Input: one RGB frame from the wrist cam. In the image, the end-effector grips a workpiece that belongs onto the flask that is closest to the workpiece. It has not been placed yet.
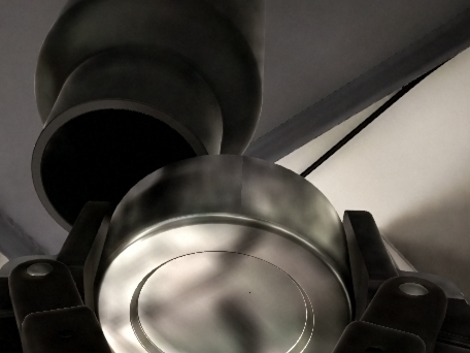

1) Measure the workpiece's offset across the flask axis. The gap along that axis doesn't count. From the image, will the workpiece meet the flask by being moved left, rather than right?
Yes
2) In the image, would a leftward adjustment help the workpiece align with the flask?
Yes
